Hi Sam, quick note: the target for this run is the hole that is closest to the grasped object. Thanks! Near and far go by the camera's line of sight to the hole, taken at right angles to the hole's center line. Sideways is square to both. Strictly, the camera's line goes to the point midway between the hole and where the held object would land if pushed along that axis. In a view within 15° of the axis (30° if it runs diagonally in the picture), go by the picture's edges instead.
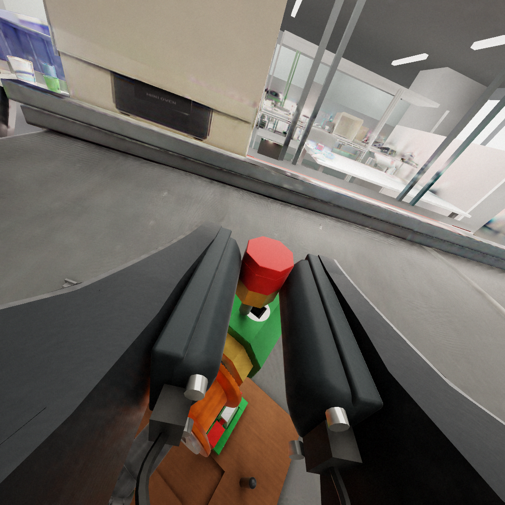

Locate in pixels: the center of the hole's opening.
(257, 308)

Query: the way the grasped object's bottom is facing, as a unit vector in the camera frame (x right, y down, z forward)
[-0.27, 0.73, 0.63]

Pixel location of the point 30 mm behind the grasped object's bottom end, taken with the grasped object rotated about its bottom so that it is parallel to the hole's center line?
(266, 266)

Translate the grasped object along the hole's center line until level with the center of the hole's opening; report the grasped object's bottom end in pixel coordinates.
(243, 313)

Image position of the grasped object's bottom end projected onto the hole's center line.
(257, 307)

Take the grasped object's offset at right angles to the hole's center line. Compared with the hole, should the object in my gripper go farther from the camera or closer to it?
It should go farther from the camera.

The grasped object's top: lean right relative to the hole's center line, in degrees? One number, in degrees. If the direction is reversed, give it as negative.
-1

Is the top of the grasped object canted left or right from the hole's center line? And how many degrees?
left, 1°
